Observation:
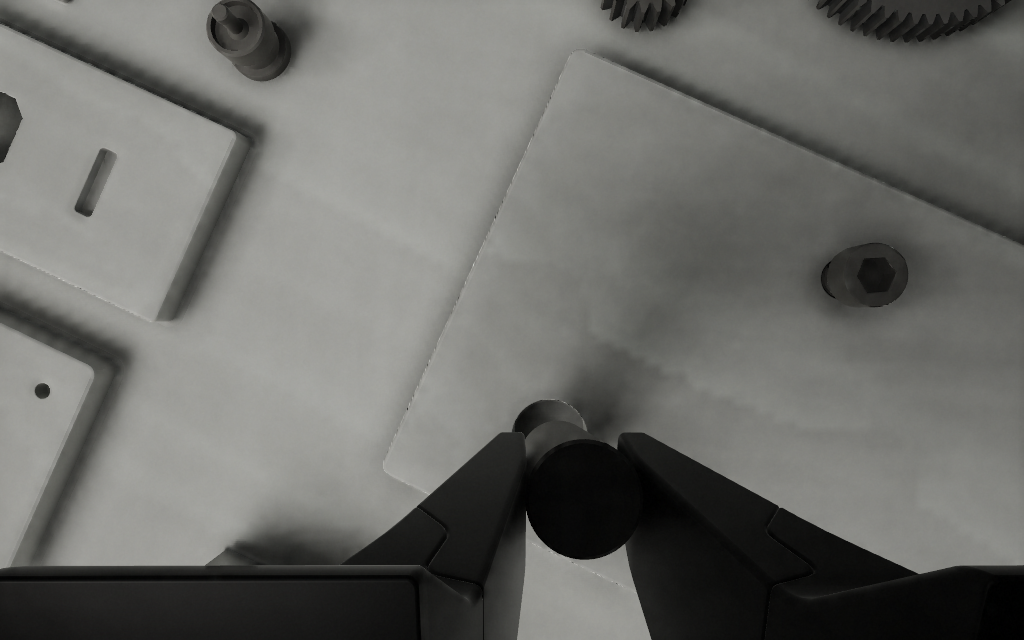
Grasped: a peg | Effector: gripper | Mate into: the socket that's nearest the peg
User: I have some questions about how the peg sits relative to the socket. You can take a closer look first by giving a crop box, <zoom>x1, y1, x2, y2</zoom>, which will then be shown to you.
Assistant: <zoom>390, 360, 670, 640</zoom>
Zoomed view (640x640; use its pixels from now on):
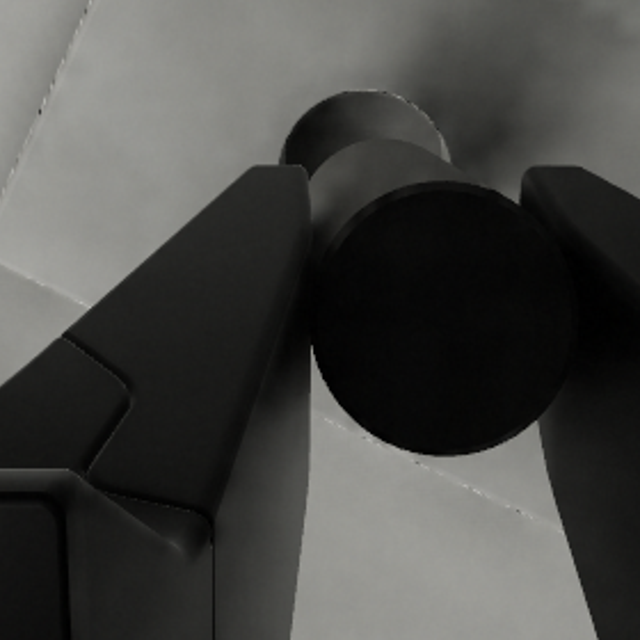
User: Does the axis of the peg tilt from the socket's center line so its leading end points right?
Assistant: no
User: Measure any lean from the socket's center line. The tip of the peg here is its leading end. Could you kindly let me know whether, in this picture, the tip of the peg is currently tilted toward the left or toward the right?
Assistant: The tip is tilted toward the left.
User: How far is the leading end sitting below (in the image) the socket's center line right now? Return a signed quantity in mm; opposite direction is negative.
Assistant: +2.7
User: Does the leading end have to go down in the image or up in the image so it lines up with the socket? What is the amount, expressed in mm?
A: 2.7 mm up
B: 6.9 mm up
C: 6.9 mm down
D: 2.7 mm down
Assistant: A
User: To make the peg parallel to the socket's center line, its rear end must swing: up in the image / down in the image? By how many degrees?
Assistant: down, 6°
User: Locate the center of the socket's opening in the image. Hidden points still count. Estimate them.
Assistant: [364, 176]
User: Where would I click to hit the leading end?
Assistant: [383, 226]
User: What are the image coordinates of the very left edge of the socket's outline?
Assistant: [278, 175]
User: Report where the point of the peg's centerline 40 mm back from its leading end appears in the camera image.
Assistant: [429, 294]
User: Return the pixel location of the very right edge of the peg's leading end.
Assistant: [471, 226]
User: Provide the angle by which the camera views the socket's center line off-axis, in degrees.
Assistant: 11°
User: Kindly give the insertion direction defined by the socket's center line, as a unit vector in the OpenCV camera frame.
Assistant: [0.04, -0.01, 1.00]
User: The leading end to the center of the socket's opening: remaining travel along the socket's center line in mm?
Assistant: Can't tell exactly from nearly end-on: about 7 to 23 mm. A look from the side would help.
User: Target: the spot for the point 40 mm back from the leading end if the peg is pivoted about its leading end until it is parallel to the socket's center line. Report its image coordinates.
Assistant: [400, 362]
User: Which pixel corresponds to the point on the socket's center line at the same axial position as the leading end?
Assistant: [366, 197]
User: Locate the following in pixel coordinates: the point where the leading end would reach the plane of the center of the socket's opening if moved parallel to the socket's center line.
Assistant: [381, 203]
